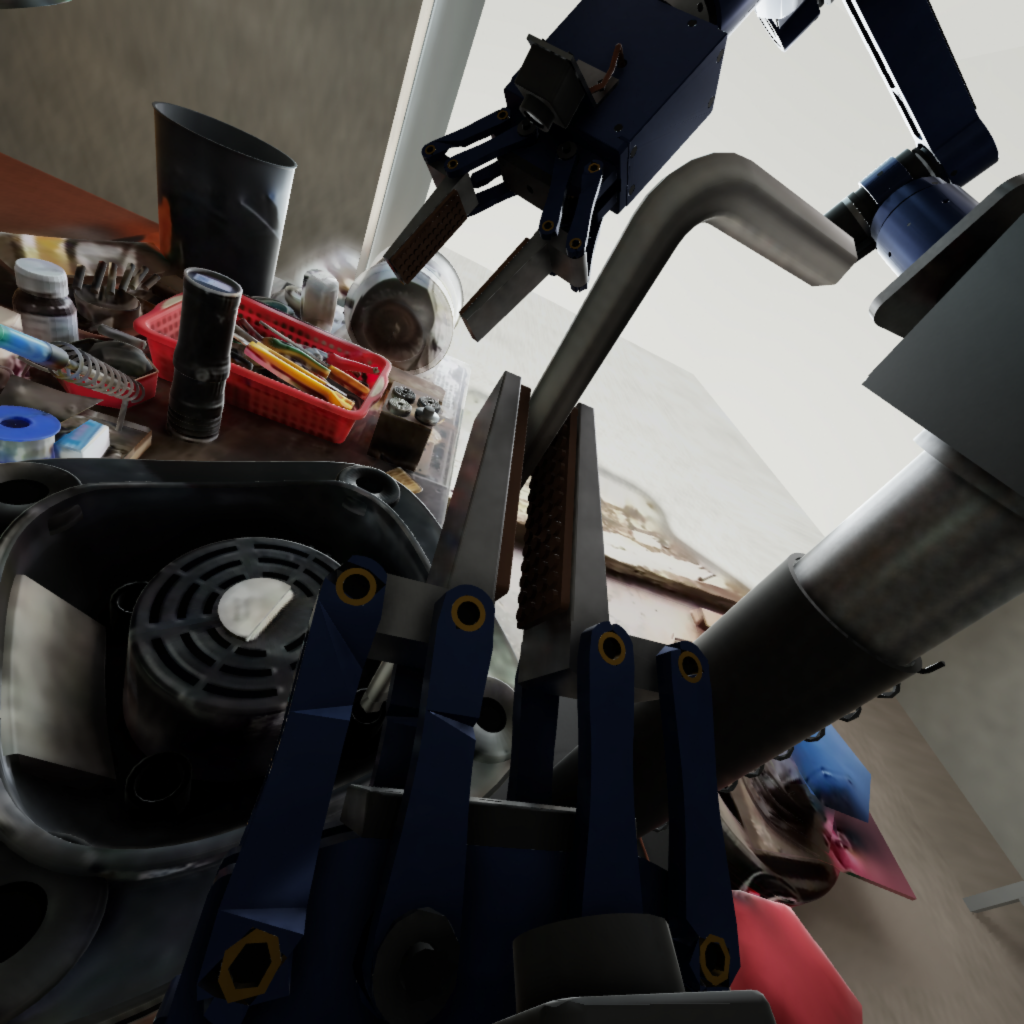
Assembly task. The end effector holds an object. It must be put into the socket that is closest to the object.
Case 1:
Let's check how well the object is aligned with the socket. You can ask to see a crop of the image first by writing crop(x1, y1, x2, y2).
crop(310, 640, 410, 740)
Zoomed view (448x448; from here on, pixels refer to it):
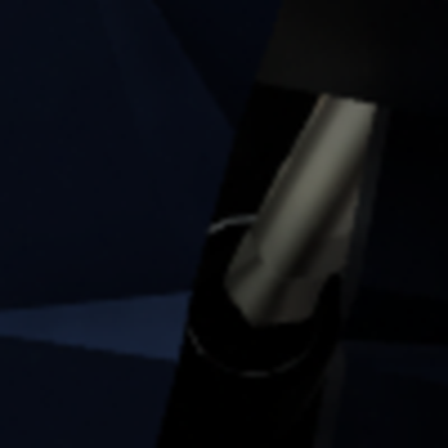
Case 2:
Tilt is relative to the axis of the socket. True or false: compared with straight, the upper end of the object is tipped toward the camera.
True
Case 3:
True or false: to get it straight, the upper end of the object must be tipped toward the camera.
False
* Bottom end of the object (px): (267, 292)
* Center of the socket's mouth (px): (257, 302)
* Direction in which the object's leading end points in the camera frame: [-0.43, 0.66, 0.62]
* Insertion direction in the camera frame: [-0.42, 0.72, 0.55]
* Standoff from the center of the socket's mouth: 2.9 mm
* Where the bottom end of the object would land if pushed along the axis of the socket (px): (260, 305)
